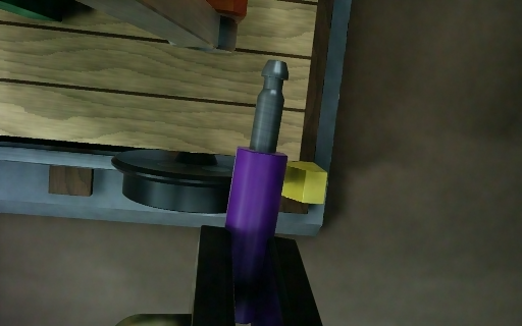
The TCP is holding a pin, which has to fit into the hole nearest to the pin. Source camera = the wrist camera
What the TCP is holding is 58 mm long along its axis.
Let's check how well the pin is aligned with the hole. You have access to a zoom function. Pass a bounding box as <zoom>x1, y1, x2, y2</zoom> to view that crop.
<zoom>130, 0, 450, 320</zoom>
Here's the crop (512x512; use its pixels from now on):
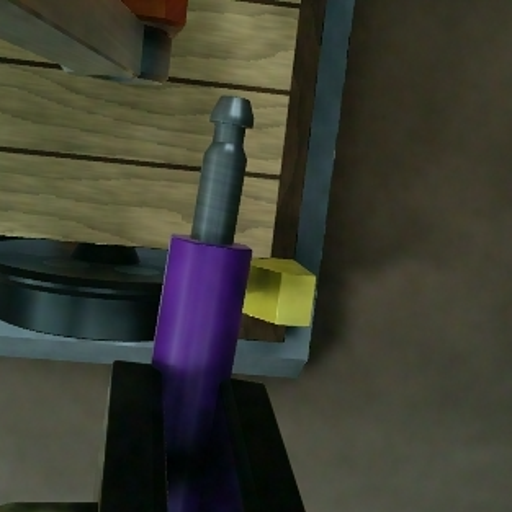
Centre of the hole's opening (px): (114, 78)
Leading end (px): (235, 97)
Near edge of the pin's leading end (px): (237, 96)
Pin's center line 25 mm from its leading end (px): (205, 278)
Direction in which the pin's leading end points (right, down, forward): [0.16, -0.98, -0.11]
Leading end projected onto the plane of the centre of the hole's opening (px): (236, 89)
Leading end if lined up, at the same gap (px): (113, 86)

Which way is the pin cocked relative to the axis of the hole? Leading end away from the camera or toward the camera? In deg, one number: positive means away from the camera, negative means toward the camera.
2

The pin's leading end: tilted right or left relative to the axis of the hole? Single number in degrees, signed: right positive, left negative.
3

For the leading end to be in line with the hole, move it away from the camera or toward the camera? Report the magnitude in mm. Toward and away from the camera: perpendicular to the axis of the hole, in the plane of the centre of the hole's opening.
Unclear from this view: somewhere between 3 mm toward and 7 mm away. I'd look again from closer, or from another side.
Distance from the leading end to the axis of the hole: 18 mm
